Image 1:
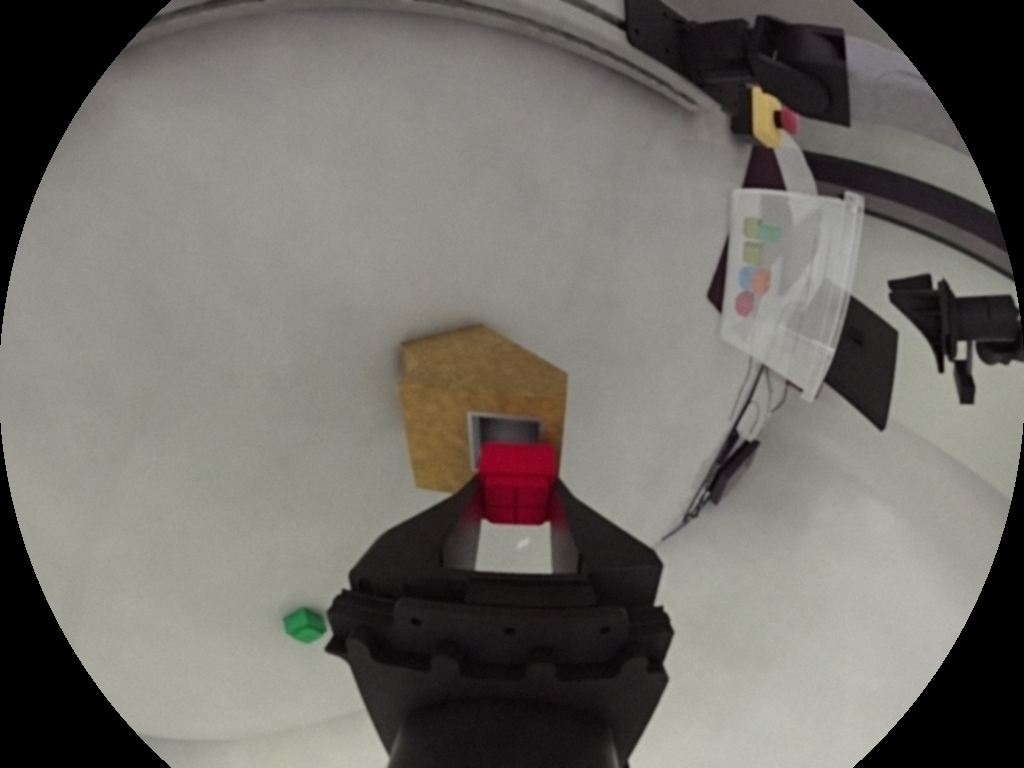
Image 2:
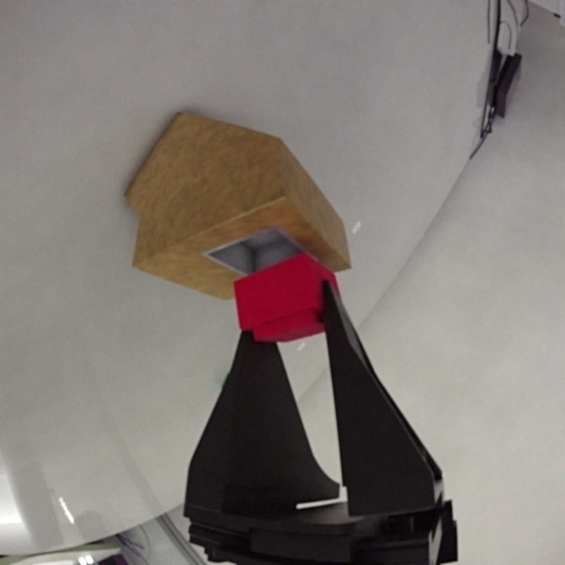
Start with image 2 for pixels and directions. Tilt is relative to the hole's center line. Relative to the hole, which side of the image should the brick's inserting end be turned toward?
Right
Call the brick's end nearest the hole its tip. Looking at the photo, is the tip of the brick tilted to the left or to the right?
To the left.
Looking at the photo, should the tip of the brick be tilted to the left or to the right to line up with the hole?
To the right.
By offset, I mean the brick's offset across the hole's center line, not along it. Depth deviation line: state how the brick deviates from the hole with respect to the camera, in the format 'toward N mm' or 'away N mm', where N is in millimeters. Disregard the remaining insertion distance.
away 1 mm
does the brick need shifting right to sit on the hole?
no
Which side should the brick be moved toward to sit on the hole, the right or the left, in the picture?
left
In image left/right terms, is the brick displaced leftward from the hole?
No
